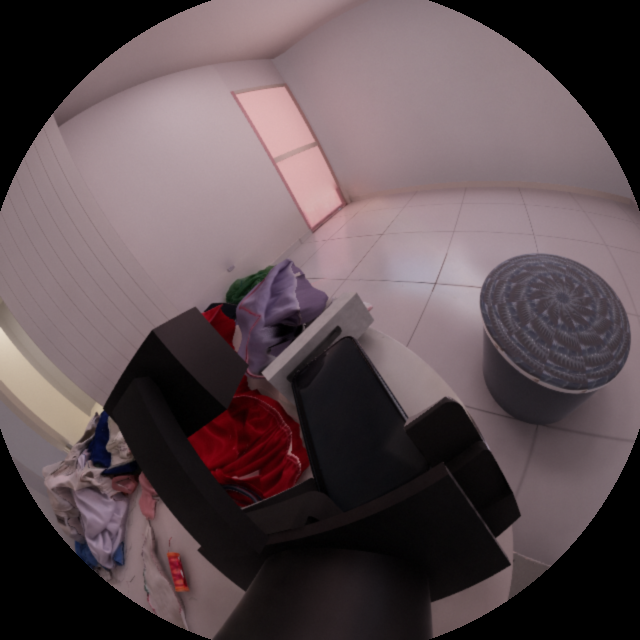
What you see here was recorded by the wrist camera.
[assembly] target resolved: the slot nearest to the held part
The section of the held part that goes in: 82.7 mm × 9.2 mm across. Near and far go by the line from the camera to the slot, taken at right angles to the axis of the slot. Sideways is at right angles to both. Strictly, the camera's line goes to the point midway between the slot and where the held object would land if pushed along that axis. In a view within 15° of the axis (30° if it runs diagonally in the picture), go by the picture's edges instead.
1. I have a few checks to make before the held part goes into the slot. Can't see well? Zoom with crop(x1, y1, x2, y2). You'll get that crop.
crop(230, 210, 520, 500)
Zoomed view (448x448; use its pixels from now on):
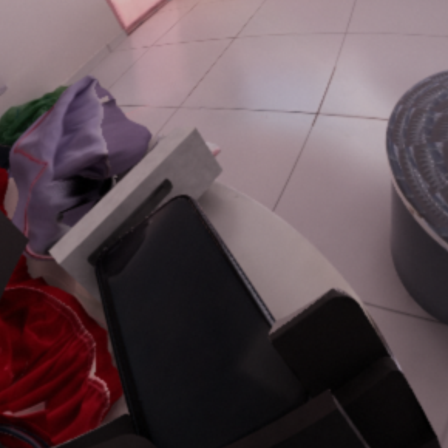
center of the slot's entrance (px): (132, 222)

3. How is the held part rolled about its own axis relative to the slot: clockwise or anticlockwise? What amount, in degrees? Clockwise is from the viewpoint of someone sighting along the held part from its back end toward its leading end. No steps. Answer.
5.9° anticlockwise

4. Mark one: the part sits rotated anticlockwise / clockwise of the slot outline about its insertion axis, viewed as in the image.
anticlockwise
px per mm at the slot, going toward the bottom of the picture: 1.4
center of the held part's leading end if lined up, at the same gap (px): (140, 226)
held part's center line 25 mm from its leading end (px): (149, 250)
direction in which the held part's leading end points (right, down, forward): [-0.24, -0.47, 0.85]
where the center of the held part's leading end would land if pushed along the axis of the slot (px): (131, 222)

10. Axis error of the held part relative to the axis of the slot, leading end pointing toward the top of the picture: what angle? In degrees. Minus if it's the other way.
25.6
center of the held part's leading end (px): (139, 226)
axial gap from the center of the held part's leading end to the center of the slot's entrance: 13.2 mm
